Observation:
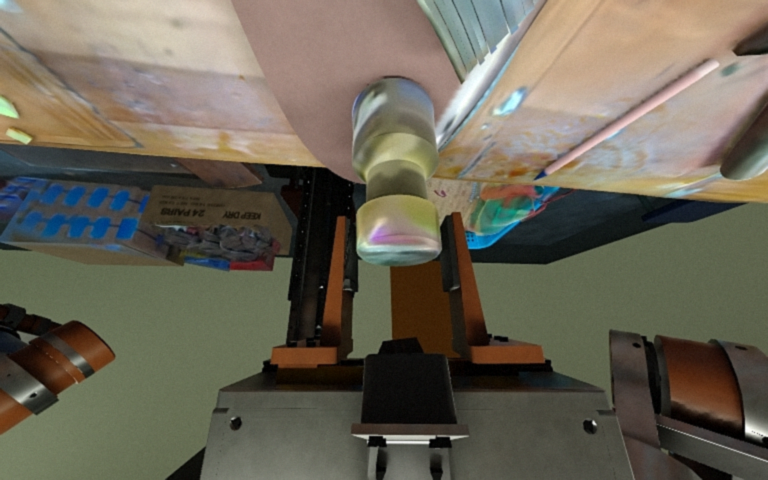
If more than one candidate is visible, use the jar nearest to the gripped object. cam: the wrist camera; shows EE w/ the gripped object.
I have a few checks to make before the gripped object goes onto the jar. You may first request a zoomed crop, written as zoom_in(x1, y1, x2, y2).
zoom_in(340, 130, 470, 260)
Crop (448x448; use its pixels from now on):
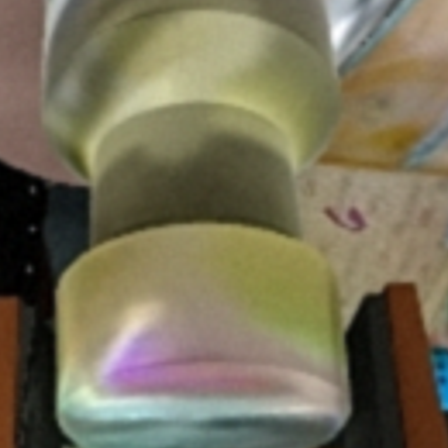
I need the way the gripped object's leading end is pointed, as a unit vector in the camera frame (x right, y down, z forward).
[-0.01, -0.93, 0.37]
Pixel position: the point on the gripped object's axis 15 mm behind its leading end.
(200, 387)
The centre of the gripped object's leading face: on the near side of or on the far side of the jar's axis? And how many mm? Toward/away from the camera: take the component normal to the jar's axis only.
near side, 5.4 mm
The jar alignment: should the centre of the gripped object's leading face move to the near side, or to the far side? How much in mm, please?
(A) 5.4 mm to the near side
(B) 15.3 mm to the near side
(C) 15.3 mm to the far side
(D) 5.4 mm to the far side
D
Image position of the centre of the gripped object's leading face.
(197, 303)
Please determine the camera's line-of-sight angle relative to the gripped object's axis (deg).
63 deg
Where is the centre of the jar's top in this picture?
(197, 271)
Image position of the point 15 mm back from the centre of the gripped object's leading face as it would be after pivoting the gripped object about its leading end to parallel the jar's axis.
(201, 387)
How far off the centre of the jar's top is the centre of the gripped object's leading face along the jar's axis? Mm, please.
9.1 mm
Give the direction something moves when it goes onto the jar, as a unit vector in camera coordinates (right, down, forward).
[-0.02, -0.93, 0.37]
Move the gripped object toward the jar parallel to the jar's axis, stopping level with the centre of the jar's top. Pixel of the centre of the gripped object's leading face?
(195, 256)
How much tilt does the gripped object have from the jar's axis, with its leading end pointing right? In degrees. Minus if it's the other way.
0
